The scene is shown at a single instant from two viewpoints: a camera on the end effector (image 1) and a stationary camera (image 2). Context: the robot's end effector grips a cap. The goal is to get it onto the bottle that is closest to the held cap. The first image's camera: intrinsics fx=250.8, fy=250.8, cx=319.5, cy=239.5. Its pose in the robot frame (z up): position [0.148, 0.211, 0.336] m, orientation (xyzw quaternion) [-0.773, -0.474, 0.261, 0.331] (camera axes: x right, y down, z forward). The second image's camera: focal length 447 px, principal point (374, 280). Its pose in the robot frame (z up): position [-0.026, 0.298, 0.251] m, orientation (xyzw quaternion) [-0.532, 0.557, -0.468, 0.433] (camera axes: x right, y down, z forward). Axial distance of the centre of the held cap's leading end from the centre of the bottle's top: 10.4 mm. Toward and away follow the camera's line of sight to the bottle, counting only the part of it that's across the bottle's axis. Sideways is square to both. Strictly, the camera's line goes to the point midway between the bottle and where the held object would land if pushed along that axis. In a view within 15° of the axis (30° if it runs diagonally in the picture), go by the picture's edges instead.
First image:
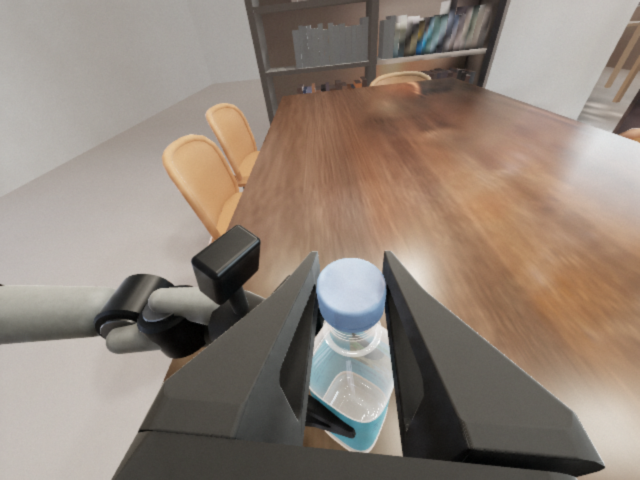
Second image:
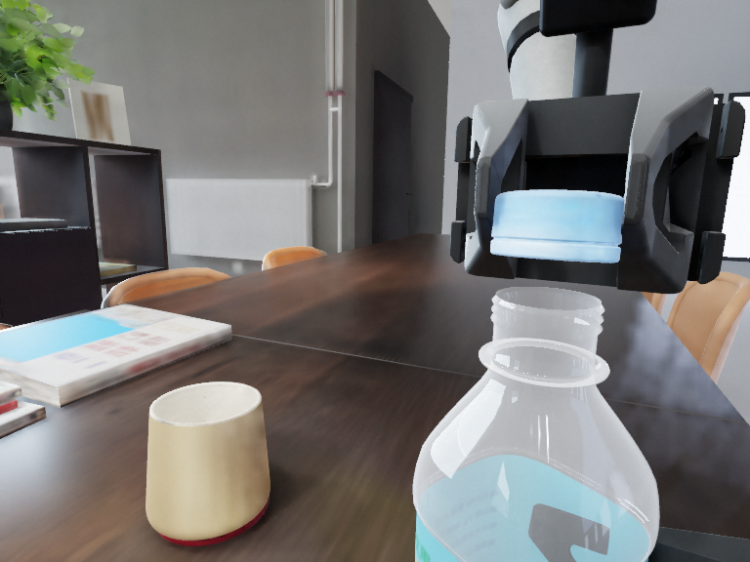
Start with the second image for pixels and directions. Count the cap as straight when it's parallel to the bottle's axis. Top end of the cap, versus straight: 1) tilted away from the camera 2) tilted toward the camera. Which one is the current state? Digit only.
1
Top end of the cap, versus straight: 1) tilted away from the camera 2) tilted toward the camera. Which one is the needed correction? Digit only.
2
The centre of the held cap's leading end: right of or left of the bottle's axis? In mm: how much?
0 mm
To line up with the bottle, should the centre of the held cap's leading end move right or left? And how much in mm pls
0 mm
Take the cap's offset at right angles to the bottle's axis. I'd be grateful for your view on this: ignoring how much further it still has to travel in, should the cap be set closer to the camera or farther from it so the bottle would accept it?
closer
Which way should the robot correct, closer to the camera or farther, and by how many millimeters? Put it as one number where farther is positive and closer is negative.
-2 mm
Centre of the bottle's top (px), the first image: (351, 310)
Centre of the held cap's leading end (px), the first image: (351, 302)
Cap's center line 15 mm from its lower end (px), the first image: (350, 284)
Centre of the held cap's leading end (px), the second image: (551, 257)
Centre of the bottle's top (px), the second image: (546, 299)
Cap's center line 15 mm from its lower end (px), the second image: (557, 198)
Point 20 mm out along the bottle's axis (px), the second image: (553, 220)
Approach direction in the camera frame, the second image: [-0.01, 0.98, 0.19]
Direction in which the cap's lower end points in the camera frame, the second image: [-0.06, 0.99, 0.11]
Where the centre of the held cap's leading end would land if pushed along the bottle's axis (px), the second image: (547, 297)
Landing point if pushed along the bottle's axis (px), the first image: (351, 314)
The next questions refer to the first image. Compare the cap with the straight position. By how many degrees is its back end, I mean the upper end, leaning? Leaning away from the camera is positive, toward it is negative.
-5°
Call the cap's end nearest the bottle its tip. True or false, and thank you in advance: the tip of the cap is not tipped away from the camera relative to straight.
False
